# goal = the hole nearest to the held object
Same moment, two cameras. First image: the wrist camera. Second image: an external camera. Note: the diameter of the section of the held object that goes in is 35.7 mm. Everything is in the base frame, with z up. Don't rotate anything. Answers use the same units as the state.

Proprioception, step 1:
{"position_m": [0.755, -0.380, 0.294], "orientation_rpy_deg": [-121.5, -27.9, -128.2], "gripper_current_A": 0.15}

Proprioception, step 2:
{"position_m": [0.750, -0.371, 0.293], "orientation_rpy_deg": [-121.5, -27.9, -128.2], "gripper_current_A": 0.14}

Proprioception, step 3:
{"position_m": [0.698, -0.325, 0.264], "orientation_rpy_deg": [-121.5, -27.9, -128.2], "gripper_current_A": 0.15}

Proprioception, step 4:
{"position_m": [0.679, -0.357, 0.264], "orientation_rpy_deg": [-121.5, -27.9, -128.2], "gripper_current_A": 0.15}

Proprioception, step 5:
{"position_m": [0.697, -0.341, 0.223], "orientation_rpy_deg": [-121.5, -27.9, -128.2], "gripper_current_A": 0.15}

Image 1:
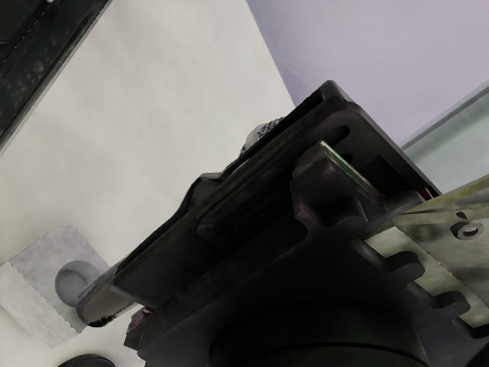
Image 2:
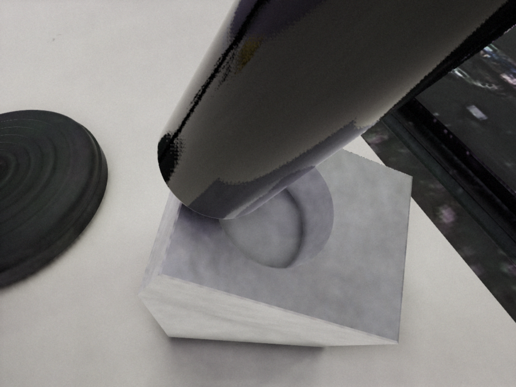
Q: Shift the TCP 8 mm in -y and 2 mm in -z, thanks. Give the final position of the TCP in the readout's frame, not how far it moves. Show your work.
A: Now at [0.697, -0.341, 0.223]
Move by [0.000, -0.008, -0.002]
x: 0.697 + 0.000 = 0.697
y: -0.341 - 0.008 = -0.349
z: 0.223 - 0.002 = 0.221
So: [0.697, -0.349, 0.221]

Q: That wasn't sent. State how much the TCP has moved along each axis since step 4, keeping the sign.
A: [0.018, 0.016, -0.041]
